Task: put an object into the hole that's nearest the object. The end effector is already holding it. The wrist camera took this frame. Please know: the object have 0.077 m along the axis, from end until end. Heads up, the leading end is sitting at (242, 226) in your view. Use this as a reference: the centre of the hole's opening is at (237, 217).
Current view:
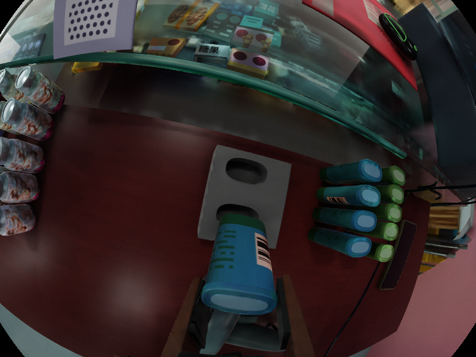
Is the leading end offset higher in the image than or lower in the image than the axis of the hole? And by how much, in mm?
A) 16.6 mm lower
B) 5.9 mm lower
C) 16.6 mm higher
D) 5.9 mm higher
B

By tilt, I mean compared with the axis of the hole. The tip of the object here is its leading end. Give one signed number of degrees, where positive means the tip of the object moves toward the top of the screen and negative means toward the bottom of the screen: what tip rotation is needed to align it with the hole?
-22

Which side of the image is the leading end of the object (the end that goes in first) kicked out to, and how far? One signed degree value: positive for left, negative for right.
-14°

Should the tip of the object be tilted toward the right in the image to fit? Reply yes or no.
no
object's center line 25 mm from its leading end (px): (241, 244)
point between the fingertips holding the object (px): (242, 292)
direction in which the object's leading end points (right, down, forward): [0.03, -0.31, 0.95]
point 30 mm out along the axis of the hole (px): (246, 222)

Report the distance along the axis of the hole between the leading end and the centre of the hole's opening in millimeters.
Unclear from nearly end-on: probably 2 to 21 mm. A look from the side would help.
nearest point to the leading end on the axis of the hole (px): (241, 219)
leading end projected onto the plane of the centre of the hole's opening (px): (238, 223)
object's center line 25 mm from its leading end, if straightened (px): (250, 232)
